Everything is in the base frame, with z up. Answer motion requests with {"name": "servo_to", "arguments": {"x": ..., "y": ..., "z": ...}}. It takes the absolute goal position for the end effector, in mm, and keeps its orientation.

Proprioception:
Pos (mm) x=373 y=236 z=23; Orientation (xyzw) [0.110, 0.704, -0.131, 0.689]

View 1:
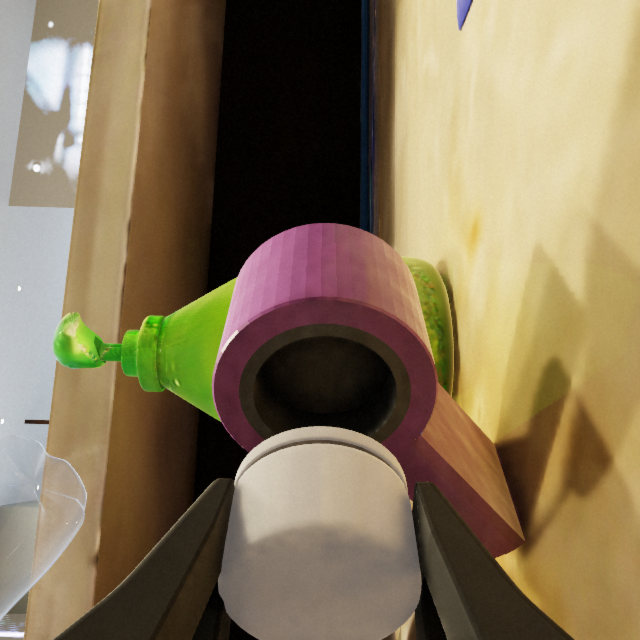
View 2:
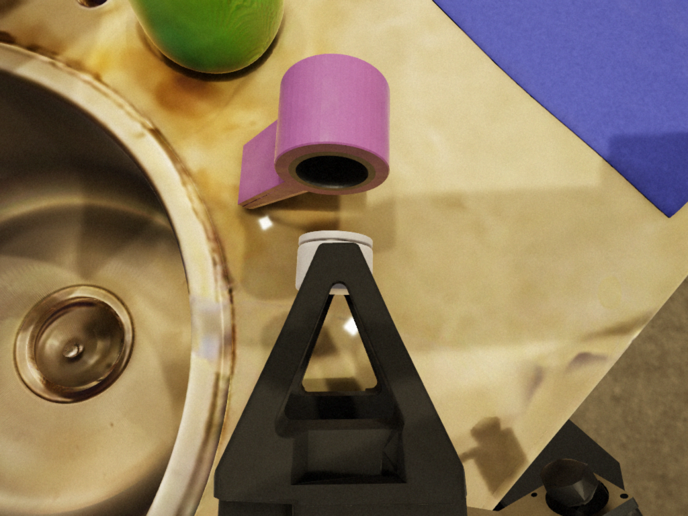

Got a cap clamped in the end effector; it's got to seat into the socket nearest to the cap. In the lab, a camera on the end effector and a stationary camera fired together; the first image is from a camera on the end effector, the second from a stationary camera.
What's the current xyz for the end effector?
x=373 y=236 z=23

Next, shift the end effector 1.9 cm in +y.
{"name": "servo_to", "arguments": {"x": 373, "y": 255, "z": 23}}
